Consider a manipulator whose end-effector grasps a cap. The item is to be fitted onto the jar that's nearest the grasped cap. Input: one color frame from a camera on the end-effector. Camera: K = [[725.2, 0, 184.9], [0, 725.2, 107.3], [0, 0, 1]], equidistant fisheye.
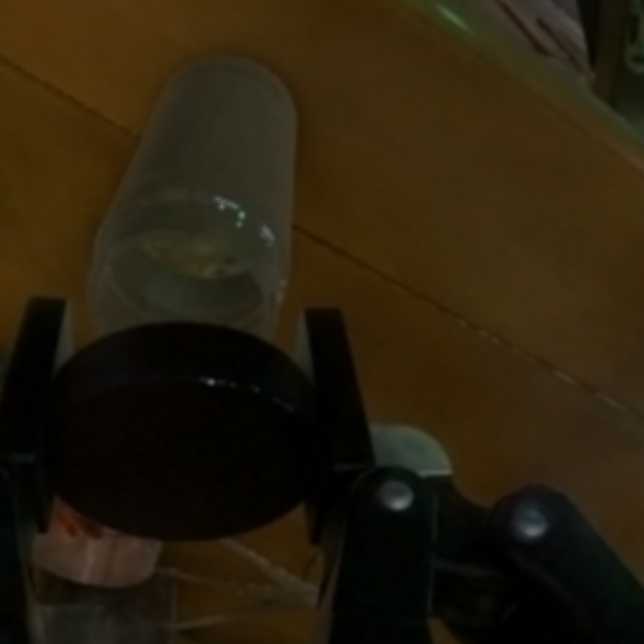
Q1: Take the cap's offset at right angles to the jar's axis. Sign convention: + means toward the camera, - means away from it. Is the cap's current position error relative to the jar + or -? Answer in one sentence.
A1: The error is +.

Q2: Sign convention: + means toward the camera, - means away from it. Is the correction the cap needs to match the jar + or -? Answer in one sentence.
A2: The correction is -.

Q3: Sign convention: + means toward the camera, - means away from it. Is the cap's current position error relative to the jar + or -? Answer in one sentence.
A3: The error is +.

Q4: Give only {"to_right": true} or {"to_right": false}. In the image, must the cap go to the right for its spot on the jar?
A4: {"to_right": false}

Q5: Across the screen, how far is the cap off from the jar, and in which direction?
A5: 4.5 mm to the right

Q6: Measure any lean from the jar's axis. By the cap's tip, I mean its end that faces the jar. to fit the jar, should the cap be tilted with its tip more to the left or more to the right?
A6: right

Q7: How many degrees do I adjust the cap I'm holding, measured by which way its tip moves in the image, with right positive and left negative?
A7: 8°
